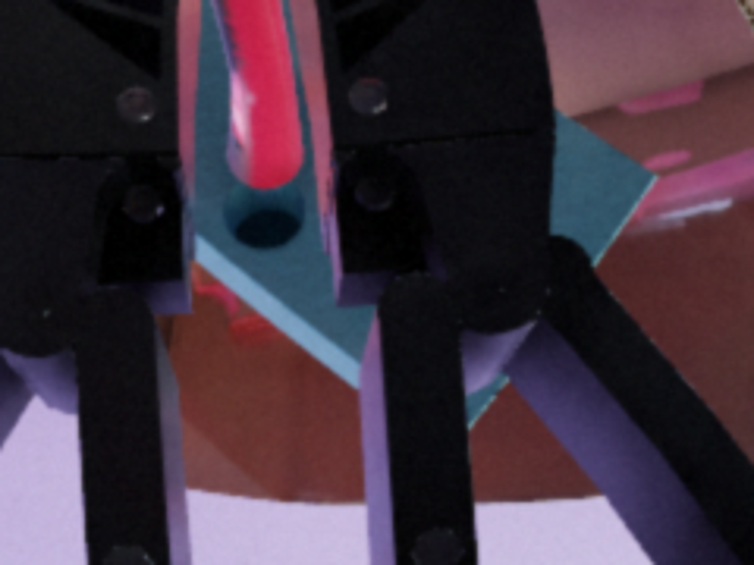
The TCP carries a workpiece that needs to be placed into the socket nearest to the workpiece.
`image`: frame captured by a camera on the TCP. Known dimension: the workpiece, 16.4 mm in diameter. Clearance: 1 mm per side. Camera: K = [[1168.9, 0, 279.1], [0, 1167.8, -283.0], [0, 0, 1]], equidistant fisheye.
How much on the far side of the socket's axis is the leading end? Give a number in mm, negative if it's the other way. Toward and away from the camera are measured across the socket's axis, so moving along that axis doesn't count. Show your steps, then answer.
Leading end at [265, 154], socket at [264, 210]
Gap along the axis ≈ 10.7 mm
Pushed straight in, it lands at [267, 171]
Its miss has a component of 38.8 px away from the camera
Scale that way ≈ 4.13 px/mm
Offset = 38.8 / 4.13 = 9.4 mm
Answer: 9.4

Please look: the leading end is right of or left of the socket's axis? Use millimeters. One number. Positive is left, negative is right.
-2.0

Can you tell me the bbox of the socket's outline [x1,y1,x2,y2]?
[223, 173, 305, 249]

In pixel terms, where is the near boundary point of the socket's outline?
[270, 249]

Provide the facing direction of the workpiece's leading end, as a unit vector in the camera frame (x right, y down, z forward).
[0.03, 0.67, 0.74]

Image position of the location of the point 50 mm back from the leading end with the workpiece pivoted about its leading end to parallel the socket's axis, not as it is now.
[251, 56]
